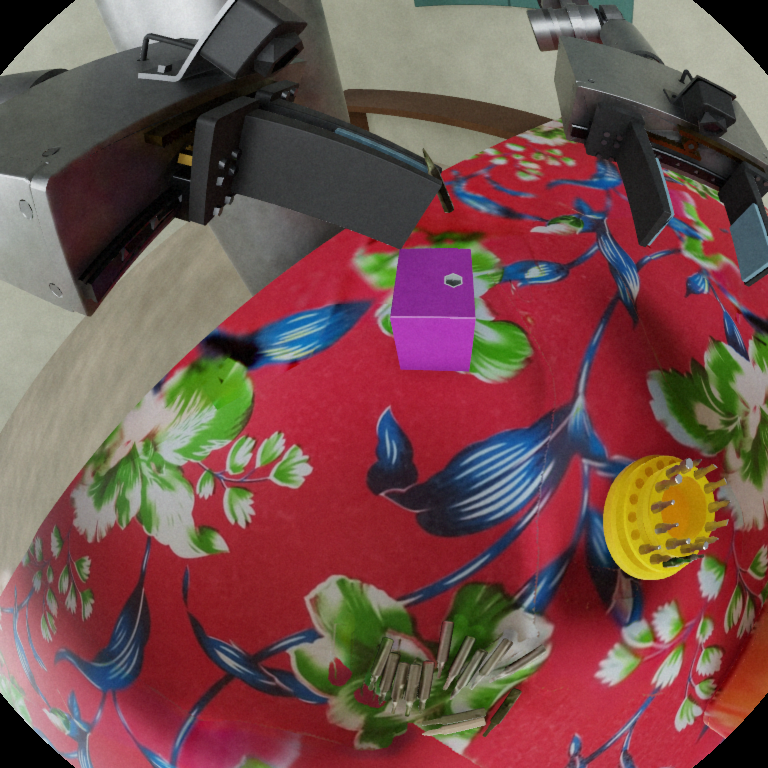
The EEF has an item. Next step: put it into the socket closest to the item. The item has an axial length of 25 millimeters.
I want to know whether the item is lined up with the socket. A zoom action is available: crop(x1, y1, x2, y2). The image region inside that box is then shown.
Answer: crop(340, 100, 560, 320)
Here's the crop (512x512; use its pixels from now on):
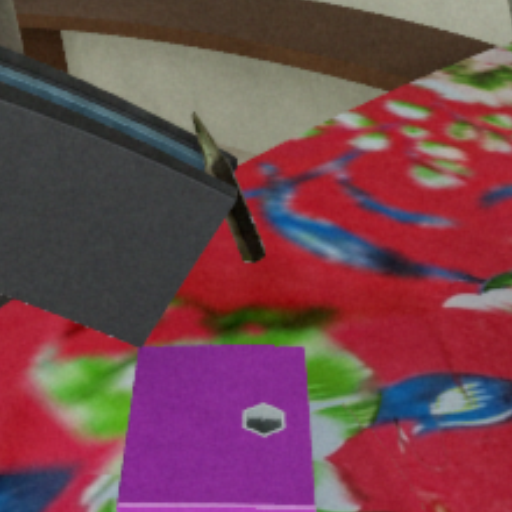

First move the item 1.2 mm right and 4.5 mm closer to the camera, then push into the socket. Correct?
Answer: Not yet. Tilt the item's tail end 18° right and 5° closer to the camera, pivoting on its leading end. Then make that move, and slide it straight in.

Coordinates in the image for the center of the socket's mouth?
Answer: (263, 419)

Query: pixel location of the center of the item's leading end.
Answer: (255, 257)

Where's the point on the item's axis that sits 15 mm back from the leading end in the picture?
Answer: (220, 173)

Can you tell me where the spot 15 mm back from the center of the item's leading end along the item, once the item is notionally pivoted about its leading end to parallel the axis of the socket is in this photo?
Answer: (252, 172)

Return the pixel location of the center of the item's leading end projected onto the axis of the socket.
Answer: (263, 272)

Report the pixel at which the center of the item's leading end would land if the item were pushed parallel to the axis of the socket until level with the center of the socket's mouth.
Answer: (257, 402)

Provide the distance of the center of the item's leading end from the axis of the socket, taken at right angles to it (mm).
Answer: 4.7
